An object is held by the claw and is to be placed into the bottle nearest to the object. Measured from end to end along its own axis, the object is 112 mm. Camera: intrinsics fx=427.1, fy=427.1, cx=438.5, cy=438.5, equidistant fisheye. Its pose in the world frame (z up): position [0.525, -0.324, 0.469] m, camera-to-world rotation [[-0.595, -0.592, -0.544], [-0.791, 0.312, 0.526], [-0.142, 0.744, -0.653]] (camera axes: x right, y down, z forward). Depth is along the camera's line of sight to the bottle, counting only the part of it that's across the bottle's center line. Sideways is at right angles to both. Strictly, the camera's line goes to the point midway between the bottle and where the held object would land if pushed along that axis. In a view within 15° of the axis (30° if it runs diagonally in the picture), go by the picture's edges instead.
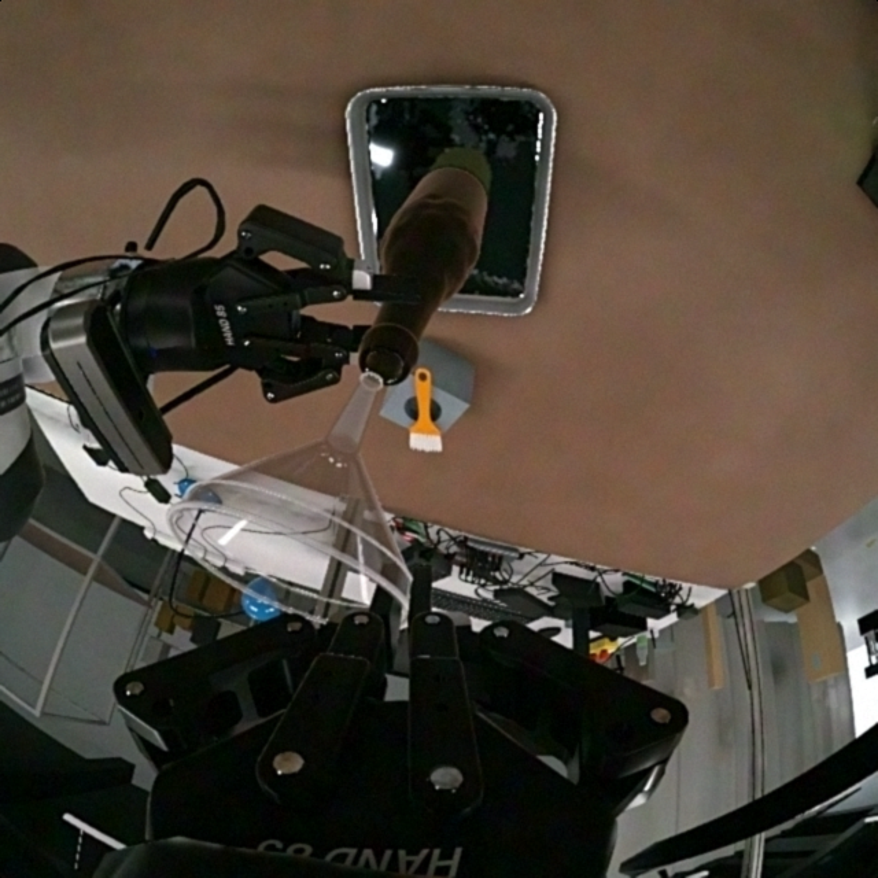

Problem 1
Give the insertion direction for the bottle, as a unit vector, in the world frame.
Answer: [0.00, 0.00, -1.00]
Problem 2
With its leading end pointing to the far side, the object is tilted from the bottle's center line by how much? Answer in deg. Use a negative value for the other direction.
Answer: -2
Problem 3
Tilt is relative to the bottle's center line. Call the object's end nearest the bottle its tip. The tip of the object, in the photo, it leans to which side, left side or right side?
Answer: right
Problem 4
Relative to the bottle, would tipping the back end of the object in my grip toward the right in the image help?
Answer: Yes
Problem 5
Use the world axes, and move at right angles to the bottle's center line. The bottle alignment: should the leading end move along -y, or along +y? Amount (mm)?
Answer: 2.2 mm -y
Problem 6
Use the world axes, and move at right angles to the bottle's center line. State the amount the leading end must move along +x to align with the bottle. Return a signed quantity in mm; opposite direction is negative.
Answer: -2.3
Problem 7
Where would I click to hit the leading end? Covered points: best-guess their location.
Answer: (371, 380)
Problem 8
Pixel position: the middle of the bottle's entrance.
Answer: (383, 366)
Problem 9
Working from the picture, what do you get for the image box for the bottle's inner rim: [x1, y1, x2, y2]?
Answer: [365, 351, 402, 380]
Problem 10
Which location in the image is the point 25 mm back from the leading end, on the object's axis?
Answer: (355, 414)
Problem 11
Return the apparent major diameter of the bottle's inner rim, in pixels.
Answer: 38
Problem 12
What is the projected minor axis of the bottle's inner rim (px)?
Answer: 28
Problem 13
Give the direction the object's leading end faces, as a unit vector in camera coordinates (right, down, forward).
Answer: [0.21, -0.74, 0.64]
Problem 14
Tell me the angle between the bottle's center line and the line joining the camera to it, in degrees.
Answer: 42
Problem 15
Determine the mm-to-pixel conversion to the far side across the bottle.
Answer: 1.4
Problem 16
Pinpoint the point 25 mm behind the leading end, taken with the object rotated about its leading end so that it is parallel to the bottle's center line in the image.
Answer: (358, 415)
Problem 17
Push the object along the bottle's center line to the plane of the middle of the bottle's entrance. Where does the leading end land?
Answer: (377, 365)
